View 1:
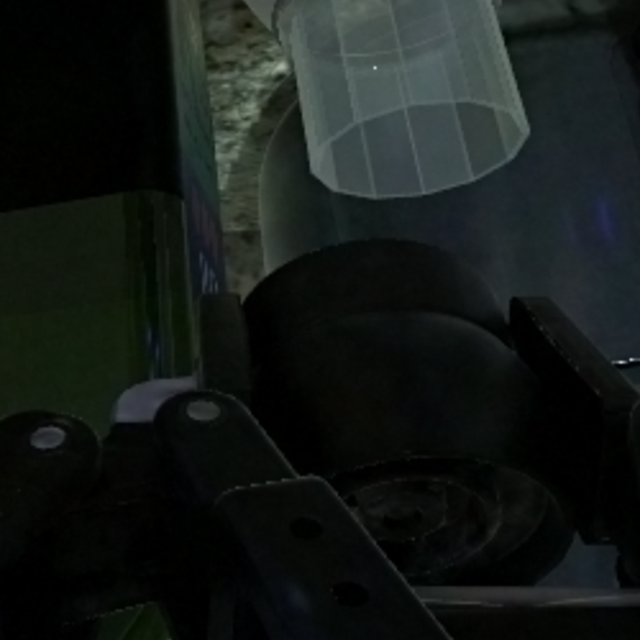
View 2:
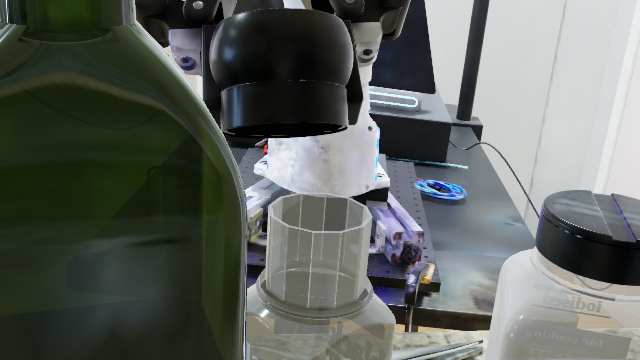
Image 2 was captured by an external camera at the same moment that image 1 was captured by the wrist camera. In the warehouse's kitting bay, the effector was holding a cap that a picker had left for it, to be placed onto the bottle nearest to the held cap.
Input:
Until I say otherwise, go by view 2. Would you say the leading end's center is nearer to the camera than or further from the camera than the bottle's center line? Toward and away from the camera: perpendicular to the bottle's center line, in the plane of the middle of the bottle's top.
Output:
Nearer

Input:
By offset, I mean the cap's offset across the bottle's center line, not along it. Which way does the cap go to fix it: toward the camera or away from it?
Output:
Away from the camera, 4.9 mm.

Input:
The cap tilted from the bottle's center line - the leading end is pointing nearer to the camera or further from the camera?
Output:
Nearer

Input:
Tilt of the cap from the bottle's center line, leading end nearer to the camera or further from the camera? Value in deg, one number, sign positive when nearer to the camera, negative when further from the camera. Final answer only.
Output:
22.7

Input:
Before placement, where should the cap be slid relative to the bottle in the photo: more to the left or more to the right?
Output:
It should be slid more to the right.

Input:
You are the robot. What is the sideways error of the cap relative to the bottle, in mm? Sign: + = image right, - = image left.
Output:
-15.3 mm

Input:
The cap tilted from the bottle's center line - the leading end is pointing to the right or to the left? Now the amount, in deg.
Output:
6.2° right
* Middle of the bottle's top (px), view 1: (418, 152)
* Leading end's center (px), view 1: (364, 333)
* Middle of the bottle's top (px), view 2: (320, 211)
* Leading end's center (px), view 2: (285, 131)
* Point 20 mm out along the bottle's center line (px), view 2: (323, 163)
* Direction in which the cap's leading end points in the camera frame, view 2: [0.05, 1.00, -0.04]
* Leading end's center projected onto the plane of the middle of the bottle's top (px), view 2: (280, 213)
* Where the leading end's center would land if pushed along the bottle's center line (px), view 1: (334, 165)
